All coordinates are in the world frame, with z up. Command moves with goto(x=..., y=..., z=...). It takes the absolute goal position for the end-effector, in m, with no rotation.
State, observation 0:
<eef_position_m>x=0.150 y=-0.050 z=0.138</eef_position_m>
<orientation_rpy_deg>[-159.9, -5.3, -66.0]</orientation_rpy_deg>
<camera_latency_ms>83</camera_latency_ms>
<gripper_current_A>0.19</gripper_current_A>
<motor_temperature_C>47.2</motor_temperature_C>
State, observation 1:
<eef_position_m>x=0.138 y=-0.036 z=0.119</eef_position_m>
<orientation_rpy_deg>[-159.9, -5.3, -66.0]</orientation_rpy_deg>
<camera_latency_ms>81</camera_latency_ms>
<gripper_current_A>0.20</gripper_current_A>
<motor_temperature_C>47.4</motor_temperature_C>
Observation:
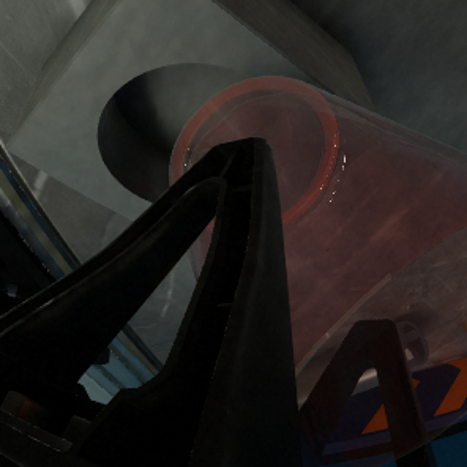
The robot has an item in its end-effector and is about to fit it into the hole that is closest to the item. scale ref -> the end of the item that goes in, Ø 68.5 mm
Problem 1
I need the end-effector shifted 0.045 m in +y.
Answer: goto(x=0.138, y=0.009, z=0.119)

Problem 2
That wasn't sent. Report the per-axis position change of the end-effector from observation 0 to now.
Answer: x=-0.012 y=0.014 z=-0.019

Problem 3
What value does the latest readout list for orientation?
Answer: [-159.9, -5.3, -66.0]
